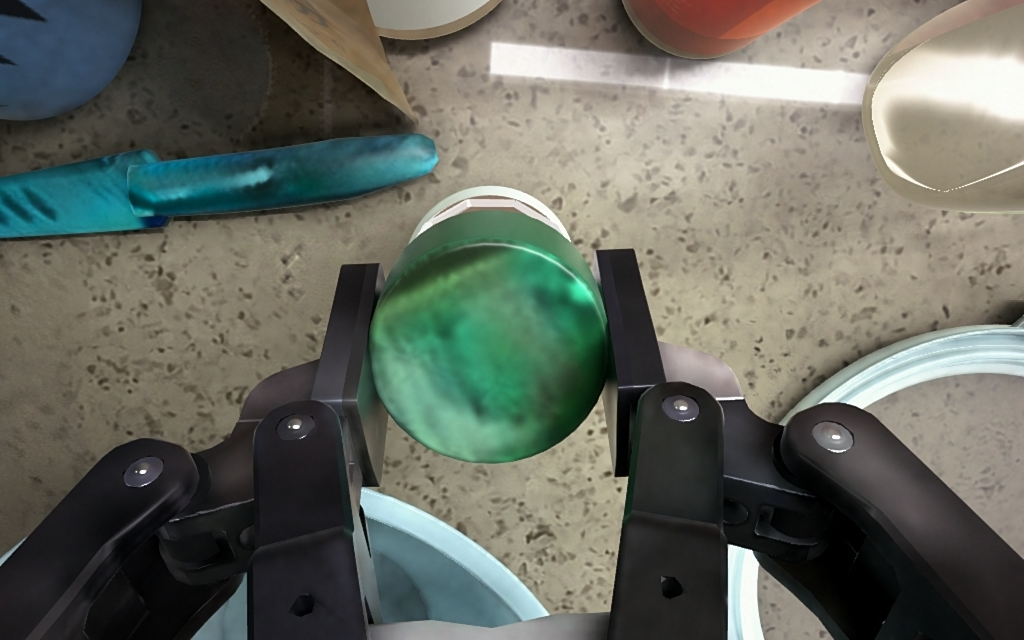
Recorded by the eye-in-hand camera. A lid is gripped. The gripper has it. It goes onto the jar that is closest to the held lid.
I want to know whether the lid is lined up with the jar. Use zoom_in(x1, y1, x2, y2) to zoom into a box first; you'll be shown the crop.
zoom_in(220, 90, 610, 480)
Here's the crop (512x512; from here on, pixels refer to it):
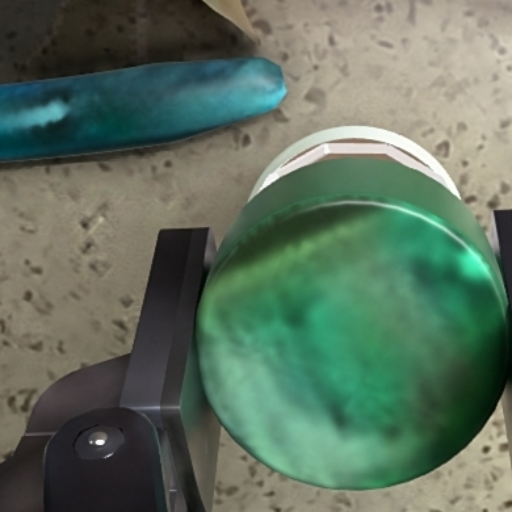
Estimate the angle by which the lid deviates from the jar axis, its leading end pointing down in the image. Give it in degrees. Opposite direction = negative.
-13.6
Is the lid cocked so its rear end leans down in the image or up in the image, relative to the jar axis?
Down
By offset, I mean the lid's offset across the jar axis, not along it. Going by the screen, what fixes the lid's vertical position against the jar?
Bring it higher
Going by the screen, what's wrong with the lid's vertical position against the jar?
It's low
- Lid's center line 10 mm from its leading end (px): [354, 329]
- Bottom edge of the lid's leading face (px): [357, 430]
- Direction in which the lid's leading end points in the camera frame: [-0.01, -0.38, 0.93]
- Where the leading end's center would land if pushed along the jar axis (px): [356, 294]
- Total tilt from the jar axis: 13.6°
